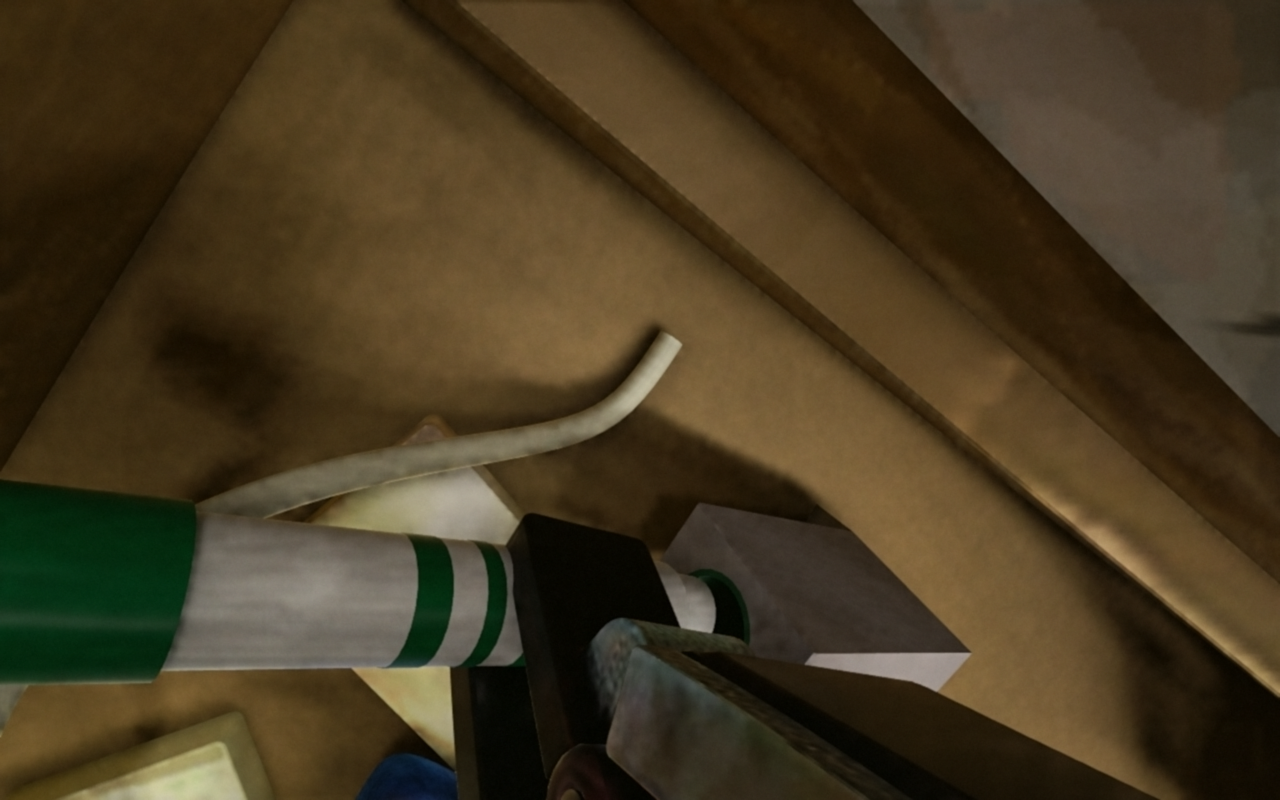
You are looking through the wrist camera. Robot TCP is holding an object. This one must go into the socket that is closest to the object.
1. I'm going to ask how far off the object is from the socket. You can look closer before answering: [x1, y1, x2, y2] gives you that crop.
[360, 360, 800, 800]
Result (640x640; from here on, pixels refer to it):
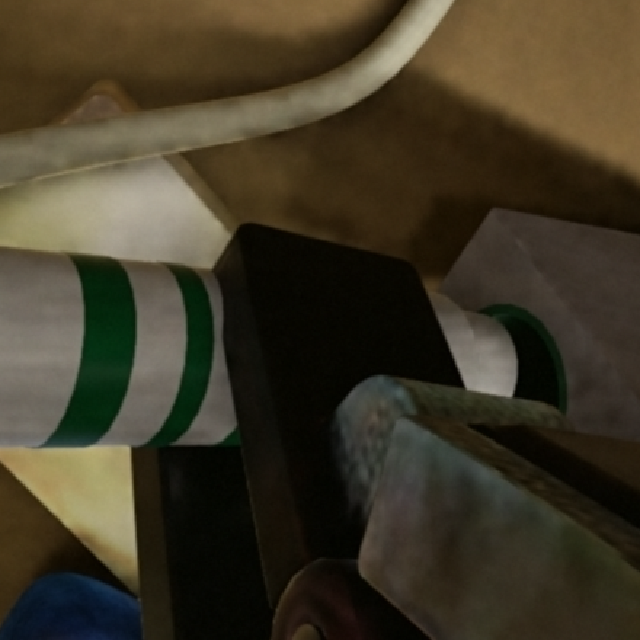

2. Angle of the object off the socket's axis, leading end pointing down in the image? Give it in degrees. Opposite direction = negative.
0.0

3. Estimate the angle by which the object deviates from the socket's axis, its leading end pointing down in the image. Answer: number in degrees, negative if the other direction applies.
0.0

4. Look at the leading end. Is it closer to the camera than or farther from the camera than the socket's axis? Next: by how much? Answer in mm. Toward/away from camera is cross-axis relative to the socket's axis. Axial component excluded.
farther, 1 mm

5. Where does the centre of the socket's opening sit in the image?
[500, 391]

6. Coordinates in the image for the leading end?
[479, 367]

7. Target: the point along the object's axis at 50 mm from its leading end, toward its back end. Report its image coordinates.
[111, 350]

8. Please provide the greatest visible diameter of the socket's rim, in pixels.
159 px

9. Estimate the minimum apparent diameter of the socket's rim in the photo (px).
110 px

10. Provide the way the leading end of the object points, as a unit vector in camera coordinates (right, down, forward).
[0.75, 0.22, 0.63]

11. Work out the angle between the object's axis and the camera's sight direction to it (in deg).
44.6 degrees

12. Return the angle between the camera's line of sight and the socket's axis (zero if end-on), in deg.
43.3 degrees

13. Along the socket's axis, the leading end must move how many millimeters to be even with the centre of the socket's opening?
2 mm

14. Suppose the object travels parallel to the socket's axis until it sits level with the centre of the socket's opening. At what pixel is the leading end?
[492, 368]
